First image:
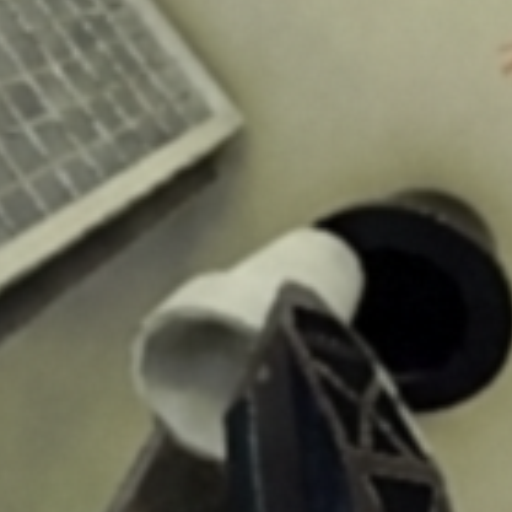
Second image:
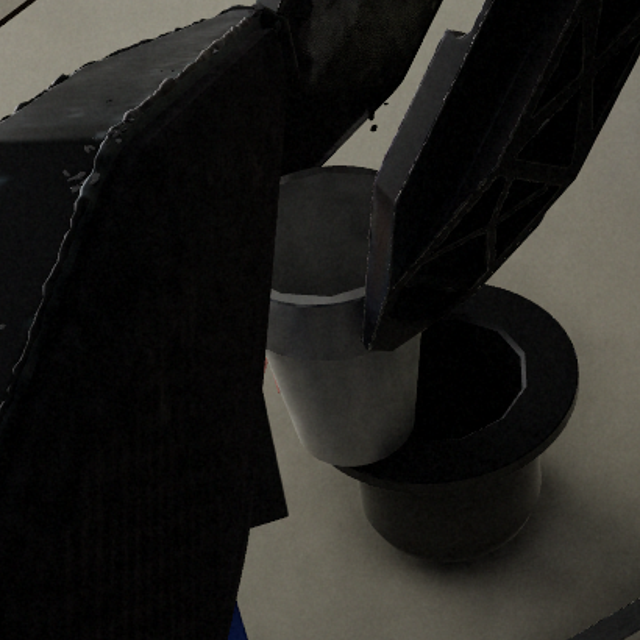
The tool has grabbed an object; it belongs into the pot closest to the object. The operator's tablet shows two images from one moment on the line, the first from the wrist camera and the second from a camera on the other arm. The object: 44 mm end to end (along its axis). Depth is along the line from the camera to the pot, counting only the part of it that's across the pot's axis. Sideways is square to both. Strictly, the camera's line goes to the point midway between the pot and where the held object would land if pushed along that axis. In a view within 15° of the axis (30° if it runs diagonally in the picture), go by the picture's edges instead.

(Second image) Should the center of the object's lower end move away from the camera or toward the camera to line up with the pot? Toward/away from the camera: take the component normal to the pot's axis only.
away
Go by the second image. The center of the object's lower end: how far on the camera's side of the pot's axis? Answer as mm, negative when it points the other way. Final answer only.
9.5
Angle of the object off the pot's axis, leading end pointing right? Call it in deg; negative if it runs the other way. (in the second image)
-0.5
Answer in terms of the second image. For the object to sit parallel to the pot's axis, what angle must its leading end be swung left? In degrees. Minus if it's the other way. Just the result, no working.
-0.5
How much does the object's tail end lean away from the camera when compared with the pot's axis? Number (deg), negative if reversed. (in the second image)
-1.0
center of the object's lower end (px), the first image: (315,273)
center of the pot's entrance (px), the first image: (392,316)
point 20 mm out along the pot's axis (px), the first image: (363,369)
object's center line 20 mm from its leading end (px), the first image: (276,321)
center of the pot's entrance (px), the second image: (437,375)
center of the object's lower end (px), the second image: (356,422)
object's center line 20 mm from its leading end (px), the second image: (343,340)
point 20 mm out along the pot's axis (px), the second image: (428,292)
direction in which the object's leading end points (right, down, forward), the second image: [0.00, 0.76, 0.65]
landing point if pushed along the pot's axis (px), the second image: (357,427)
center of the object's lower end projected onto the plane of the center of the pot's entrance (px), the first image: (317,270)
